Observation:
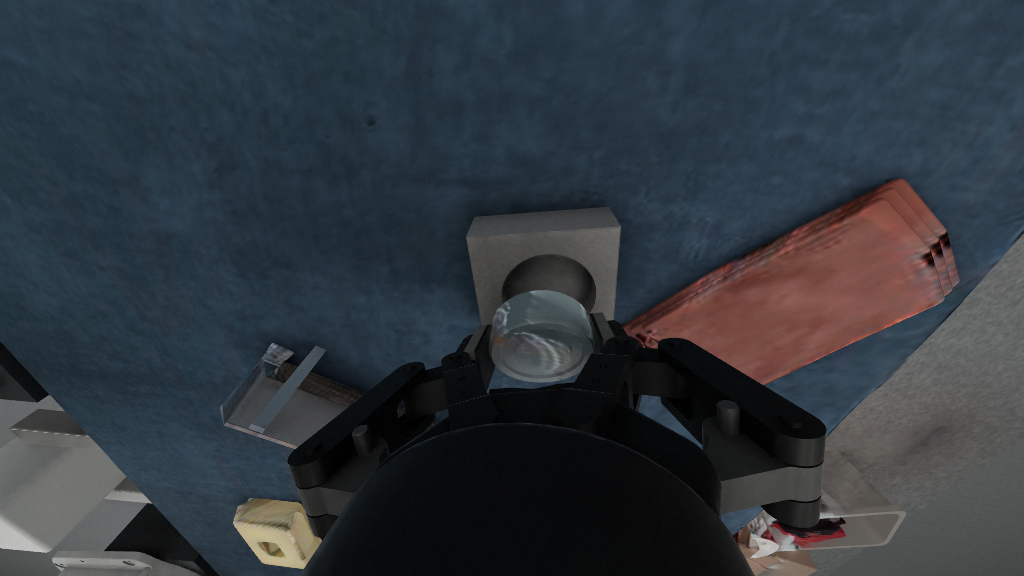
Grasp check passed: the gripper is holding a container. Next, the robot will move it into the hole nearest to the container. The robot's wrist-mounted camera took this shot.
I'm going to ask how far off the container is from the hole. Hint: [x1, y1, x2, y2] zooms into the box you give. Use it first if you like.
[450, 210, 630, 390]
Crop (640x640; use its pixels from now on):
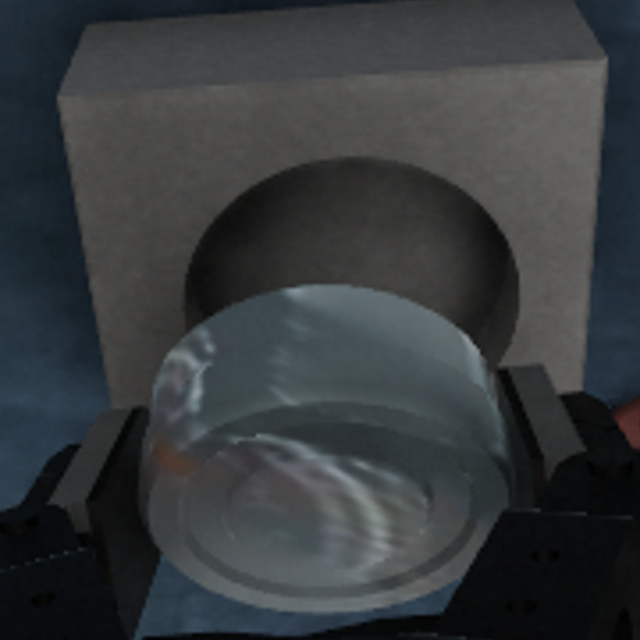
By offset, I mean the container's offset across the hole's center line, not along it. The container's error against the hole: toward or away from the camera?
Away
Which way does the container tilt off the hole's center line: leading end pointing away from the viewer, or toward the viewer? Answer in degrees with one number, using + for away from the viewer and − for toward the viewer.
-12
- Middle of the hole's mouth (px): (350, 308)
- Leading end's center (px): (320, 397)
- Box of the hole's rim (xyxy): [183, 157, 519, 439]
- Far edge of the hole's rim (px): (356, 439)
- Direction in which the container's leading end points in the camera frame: [0.02, -0.69, 0.72]
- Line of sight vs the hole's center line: 33°
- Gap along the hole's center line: 15.4 mm
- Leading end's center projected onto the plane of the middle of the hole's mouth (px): (318, 340)
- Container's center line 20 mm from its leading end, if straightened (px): (323, 485)
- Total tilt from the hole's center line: 13°
